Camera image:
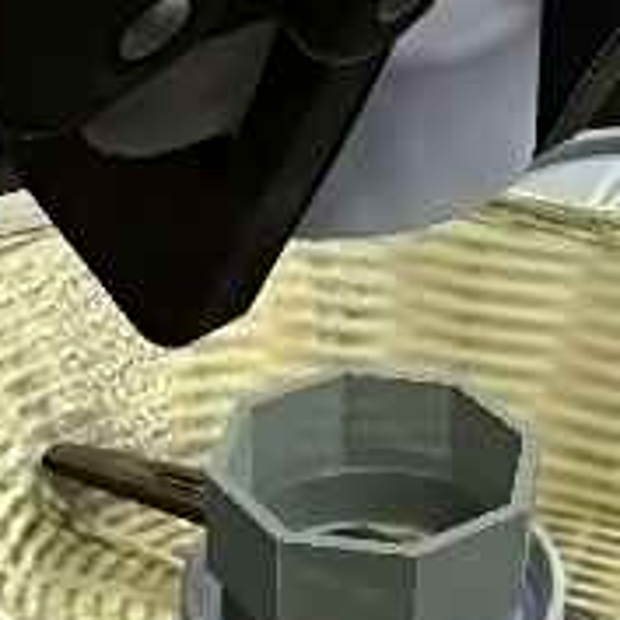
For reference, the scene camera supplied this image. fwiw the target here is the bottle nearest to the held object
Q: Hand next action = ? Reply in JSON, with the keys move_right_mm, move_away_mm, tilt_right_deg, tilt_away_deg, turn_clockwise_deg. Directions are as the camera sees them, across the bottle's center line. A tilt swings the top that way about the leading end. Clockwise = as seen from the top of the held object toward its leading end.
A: {"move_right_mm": 5.1, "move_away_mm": -2.6, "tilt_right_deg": 0, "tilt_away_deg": 0, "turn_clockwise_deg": 0}
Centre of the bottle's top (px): x=376, y=452
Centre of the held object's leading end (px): x=317, y=134
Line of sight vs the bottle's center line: 55°
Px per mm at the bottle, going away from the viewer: 6.9
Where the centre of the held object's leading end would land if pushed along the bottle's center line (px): x=316, y=434
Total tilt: 0°
